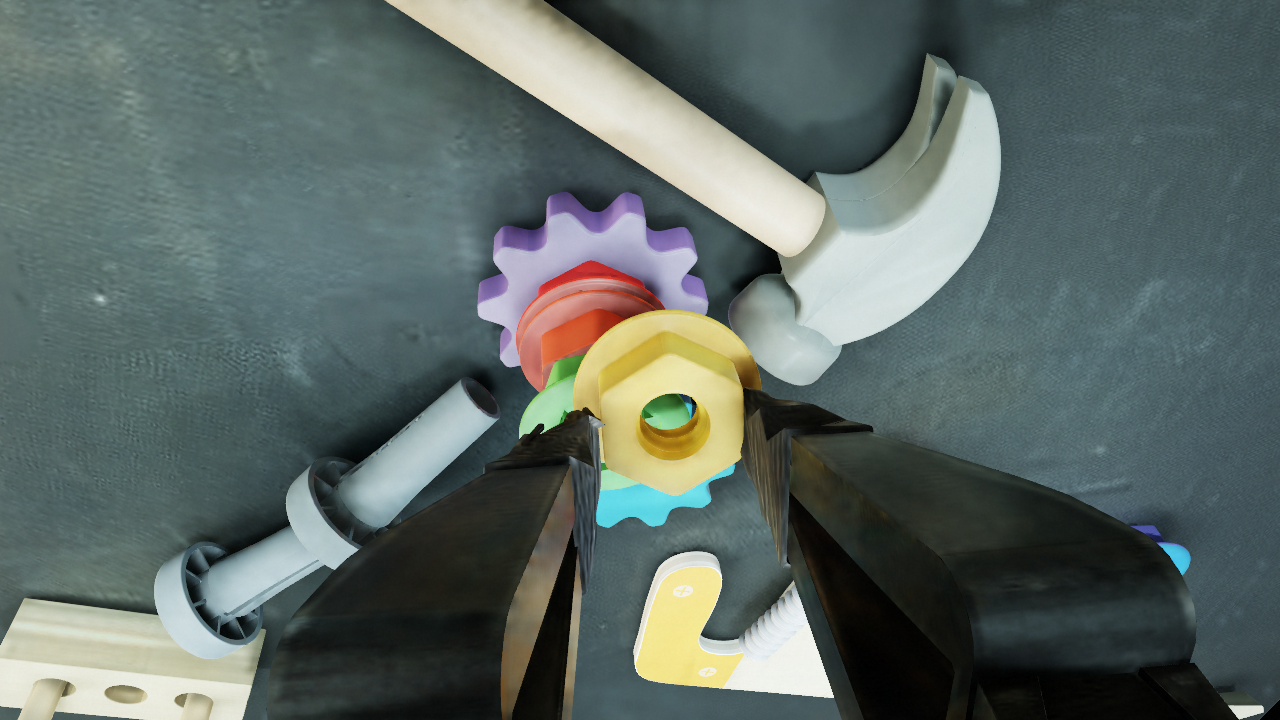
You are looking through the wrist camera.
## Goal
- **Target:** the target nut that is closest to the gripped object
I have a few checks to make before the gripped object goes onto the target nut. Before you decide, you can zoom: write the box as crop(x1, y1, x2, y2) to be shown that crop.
crop(470, 60, 1000, 590)
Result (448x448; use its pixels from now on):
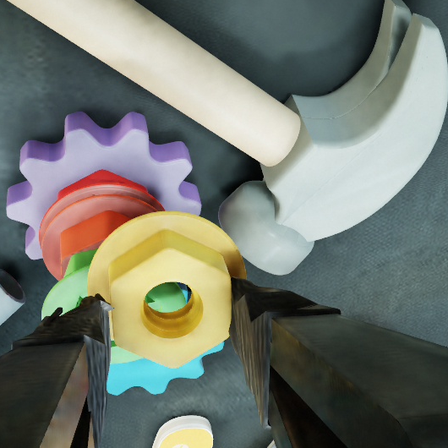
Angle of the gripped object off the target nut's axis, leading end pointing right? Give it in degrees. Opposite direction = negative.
1
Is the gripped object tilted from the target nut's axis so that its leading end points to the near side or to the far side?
far side
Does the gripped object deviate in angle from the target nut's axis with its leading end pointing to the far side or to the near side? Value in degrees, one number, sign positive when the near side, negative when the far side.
-19
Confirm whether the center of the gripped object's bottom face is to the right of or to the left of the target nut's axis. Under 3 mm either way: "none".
right
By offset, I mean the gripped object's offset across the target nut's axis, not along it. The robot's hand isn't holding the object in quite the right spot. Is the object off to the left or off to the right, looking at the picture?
It's off to the right.
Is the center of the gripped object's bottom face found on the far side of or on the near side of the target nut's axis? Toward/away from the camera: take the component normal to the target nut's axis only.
near side
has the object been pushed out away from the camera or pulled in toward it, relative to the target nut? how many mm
pulled in toward the camera, 15.4 mm
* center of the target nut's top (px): [114, 318]
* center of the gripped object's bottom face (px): [166, 284]
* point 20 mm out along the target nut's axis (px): [121, 385]
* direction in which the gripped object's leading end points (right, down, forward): [-0.05, -0.38, 0.92]
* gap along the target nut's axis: 6.6 mm
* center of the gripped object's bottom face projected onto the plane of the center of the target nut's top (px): [163, 264]
